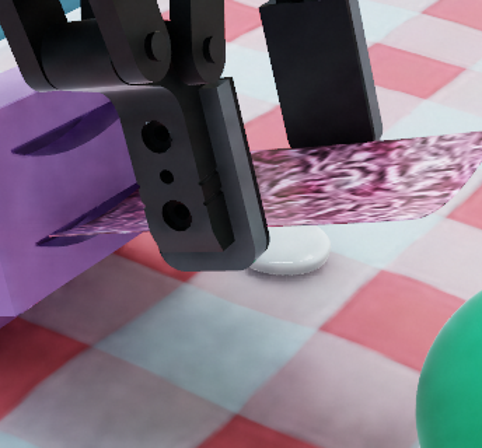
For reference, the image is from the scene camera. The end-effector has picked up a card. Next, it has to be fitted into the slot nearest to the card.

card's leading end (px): (114, 200)
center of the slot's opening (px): (113, 211)
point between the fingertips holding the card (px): (280, 189)
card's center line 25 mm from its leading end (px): (206, 194)
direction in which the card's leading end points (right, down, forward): [-0.89, 0.05, 0.46]
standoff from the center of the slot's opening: 1.4 mm
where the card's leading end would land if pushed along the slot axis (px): (109, 201)

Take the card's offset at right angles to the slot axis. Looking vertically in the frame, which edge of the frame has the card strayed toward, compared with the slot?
The top edge

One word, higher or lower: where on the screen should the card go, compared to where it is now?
lower

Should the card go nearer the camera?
No

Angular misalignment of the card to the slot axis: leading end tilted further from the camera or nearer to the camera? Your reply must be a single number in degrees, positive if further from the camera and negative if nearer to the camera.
-1
